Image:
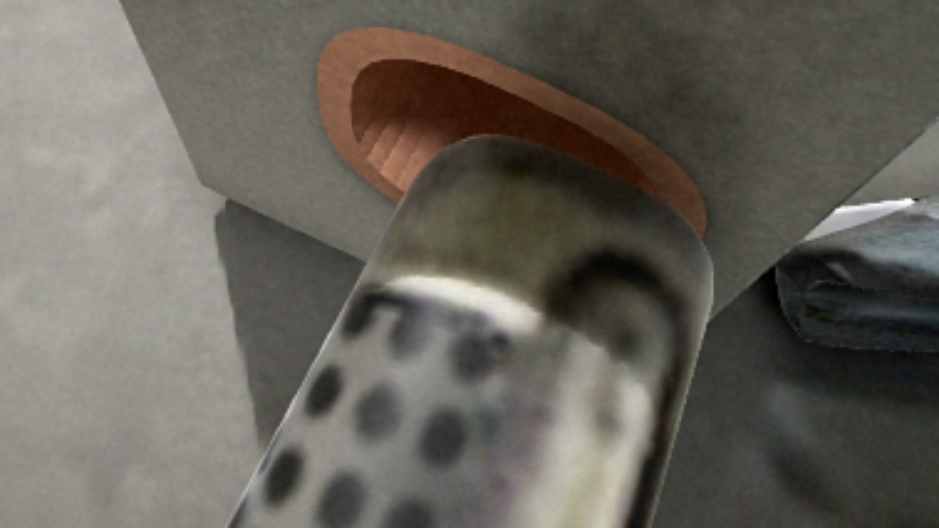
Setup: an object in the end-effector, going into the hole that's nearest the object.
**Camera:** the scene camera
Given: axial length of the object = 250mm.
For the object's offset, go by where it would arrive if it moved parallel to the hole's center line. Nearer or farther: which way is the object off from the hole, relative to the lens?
Nearer
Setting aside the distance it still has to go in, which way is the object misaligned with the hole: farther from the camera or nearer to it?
Nearer
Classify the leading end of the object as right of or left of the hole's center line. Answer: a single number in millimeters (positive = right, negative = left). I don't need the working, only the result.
9.3
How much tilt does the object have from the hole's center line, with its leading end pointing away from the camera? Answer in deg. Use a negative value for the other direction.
0
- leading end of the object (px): [570, 213]
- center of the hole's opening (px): [497, 176]
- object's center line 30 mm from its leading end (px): [456, 484]
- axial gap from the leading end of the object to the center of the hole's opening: 1.8 mm
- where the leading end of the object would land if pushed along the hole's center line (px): [576, 199]
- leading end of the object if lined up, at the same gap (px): [491, 188]
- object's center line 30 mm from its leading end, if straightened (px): [455, 483]
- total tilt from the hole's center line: 0 deg
